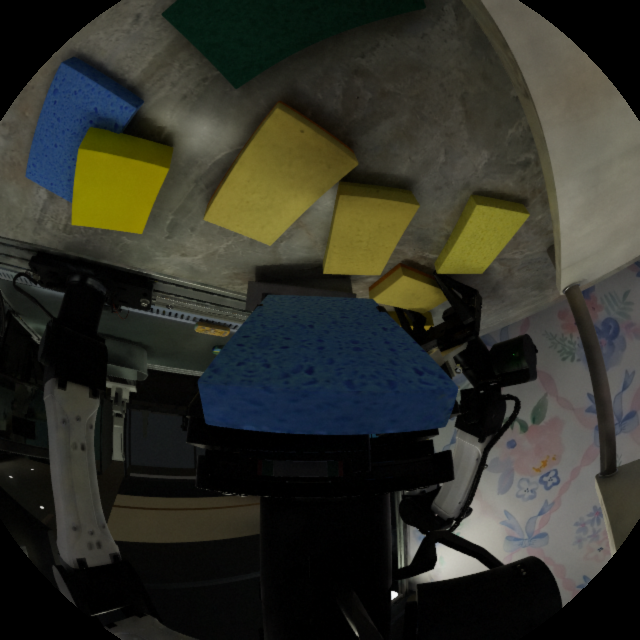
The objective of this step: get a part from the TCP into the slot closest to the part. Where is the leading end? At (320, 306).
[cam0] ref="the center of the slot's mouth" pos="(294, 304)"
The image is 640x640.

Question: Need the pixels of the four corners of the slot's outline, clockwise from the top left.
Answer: (262, 292), (330, 300), (328, 316), (260, 307)

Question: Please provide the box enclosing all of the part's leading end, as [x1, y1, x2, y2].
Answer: [267, 294, 373, 319]

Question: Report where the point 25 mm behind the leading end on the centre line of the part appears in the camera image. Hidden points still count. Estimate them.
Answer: (321, 316)

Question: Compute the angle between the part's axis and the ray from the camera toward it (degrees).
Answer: 14

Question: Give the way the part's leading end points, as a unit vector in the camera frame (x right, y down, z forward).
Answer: [-0.02, -0.29, 0.96]

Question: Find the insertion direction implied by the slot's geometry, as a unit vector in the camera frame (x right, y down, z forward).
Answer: [-0.01, -0.10, 0.99]

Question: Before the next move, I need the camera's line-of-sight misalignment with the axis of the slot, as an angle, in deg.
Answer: 6

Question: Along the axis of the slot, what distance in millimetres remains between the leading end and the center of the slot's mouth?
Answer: Unclear from nearly end-on: probably 103 to 133 mm. A side view would settle it.

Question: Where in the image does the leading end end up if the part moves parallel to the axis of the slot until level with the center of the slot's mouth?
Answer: (319, 301)

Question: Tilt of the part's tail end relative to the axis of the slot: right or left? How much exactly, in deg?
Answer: 1 deg right

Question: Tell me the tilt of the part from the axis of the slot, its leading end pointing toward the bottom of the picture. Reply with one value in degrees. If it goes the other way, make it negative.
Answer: -11

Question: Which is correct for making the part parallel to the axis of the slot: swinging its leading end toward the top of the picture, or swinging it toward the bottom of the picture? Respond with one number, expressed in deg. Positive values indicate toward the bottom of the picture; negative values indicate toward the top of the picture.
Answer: +11

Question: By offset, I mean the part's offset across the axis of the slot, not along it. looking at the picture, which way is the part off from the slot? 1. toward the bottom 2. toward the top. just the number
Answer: 2

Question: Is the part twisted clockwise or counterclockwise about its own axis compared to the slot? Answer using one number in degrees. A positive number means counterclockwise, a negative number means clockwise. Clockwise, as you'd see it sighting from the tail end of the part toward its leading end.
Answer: +5

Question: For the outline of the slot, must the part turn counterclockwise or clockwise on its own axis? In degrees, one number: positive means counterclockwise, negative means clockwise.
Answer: -5

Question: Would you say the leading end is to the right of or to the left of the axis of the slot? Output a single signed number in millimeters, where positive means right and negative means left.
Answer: +28

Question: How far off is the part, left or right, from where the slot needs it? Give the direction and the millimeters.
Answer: 28 mm right
